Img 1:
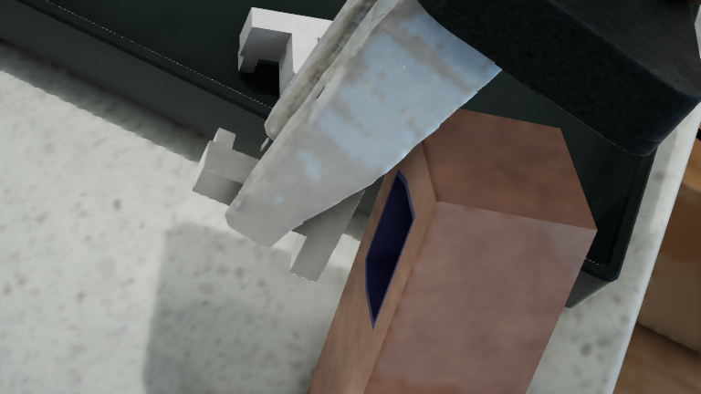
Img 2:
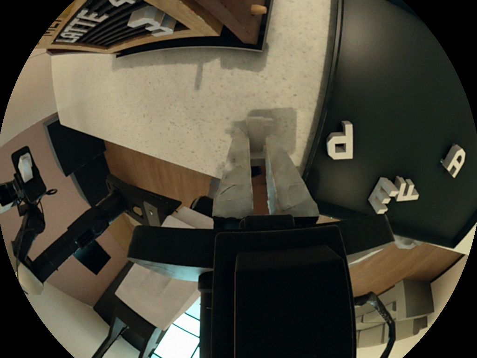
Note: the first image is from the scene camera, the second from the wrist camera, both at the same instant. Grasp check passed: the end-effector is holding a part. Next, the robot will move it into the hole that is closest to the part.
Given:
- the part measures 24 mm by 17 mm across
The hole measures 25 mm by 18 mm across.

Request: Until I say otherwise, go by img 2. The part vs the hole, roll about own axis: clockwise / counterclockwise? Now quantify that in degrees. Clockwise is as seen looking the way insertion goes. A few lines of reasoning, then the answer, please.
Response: Across its leading end, its midline runs from (247, 157) to (270, 156)
Matched to the hole, that would run from (247, 157) to (270, 156)
So it's rolled about 0°
=> 0°

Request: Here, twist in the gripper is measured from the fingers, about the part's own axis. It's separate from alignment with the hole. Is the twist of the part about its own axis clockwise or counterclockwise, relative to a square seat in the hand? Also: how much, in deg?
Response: counterclockwise, 1°

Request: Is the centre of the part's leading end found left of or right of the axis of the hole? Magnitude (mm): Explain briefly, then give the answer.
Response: Leading end at (259, 157), hole at (247, 169)
Gap along the axis ≈ 7.1 mm
Pushed straight in, it lands at (261, 165)
Its miss has a component of 14.1 px right
Scale that way ≈ 1.33 px/mm
Offset = 14.1 / 1.33 = 10.6 mm
=> right, 10.6 mm

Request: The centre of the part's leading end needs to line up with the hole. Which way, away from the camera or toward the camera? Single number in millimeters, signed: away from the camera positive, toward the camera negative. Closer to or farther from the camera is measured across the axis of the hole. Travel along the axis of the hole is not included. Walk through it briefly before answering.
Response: Img 2: leading end at (259, 157), hole at (247, 169)
Img 1: leading end at (343, 214), hole at (387, 244)
Let g be the gap along the axis, d the offset away from img 2's camera, and s the offset to the right in img 2
s ≈ 10.6 mm
In img 2 it looks 6.9 mm out along the axis: 0.89 g + 0.45 d - 0.02 s = 6.9
In img 1 it looks -4.3 mm across the axis (down is positive): 0.84 d - 0.54 s = -4.3
Solving: g = 7.1 mm, d = 1.7 mm
=> -1.7

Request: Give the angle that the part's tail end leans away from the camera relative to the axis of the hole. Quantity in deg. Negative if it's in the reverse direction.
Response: -7

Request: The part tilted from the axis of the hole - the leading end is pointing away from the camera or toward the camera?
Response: away

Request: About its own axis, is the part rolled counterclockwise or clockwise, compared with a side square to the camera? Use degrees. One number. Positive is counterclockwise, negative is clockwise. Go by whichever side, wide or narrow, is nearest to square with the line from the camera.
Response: +7
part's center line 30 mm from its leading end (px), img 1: (202, 157)
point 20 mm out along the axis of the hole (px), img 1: (287, 226)
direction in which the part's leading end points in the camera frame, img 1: [0.91, 0.37, 0.16]
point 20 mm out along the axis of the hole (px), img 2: (241, 144)
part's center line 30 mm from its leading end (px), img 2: (259, 117)
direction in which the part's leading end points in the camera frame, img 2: [0.05, 0.80, 0.60]
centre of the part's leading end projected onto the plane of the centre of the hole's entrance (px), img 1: (377, 220)

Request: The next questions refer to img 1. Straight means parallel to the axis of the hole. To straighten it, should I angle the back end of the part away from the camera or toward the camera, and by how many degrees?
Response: Toward the camera, 5 degrees

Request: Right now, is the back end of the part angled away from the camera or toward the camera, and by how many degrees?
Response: Away from the camera, 5 degrees

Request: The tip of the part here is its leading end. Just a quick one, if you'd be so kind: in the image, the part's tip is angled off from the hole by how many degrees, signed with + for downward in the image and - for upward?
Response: +12°
